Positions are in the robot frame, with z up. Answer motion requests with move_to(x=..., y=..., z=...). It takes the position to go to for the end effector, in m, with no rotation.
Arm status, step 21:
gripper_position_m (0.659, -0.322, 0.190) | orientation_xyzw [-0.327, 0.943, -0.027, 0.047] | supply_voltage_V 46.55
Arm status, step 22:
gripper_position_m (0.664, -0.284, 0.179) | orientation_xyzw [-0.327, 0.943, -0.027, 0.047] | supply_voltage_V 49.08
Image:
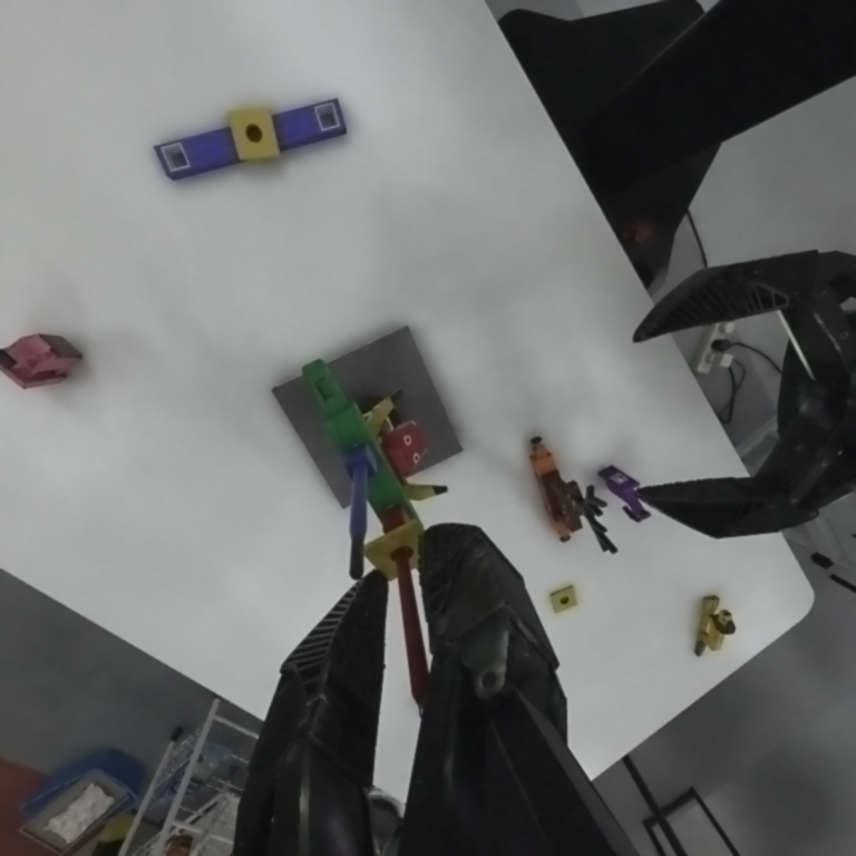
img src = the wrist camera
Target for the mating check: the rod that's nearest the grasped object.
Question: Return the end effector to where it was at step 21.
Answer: move_to(x=0.659, y=-0.322, z=0.190)
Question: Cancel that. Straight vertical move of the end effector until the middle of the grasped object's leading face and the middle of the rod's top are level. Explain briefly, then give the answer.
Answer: Now at (0.664, -0.284, 0.179)
Move by (0.000, 0.000, -0.012)
x: 0.664 + 0.000 = 0.664
y: -0.284 + 0.000 = -0.284
z: 0.179 - 0.012 = 0.167
Answer: move_to(x=0.664, y=-0.284, z=0.167)
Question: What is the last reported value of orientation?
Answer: [-0.327, 0.943, -0.027, 0.047]
